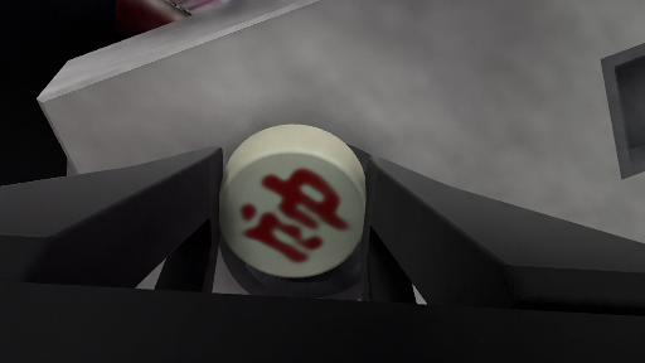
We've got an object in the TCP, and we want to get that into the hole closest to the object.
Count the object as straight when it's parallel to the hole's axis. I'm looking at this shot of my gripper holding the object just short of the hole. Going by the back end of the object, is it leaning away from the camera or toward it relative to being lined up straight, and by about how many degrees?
Away from the camera, 4°
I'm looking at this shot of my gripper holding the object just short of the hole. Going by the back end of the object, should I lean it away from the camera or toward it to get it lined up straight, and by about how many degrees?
Toward the camera, 4°
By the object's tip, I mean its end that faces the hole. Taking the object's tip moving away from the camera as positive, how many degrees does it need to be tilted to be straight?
4°
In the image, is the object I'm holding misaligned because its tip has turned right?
Yes
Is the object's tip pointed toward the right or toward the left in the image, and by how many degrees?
Toward the right, 9°
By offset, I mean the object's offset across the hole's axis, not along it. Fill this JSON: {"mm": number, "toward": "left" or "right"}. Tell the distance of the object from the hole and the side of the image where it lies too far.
{"mm": 1.5, "toward": "left"}
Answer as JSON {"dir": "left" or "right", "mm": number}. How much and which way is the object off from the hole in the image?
{"dir": "left", "mm": 1.5}
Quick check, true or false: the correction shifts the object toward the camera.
False
